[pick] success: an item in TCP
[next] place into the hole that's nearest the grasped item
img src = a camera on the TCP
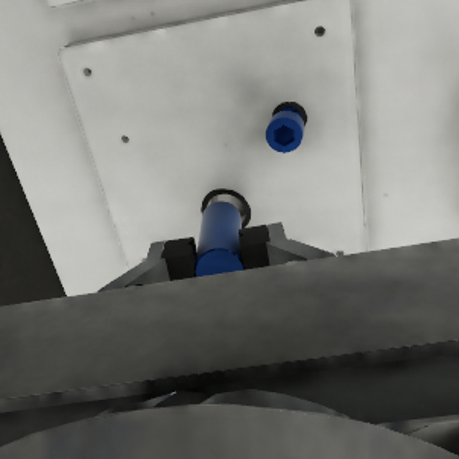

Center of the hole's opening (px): (226, 211)
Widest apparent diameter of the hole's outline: 40 px
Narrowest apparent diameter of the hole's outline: 34 px
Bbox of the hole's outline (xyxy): [206, 194, 245, 229]
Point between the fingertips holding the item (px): (219, 250)
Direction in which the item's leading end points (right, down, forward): [0.06, -0.33, 0.94]
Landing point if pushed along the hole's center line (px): (226, 207)

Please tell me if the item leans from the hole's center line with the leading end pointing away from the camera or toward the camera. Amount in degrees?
15° away

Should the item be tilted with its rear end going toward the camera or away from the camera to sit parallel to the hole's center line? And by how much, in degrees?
15° away

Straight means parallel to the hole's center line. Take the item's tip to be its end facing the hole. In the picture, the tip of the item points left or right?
left

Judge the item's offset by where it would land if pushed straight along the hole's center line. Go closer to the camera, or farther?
Farther.

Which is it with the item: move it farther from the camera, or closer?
Move it farther from the camera, 2 mm.
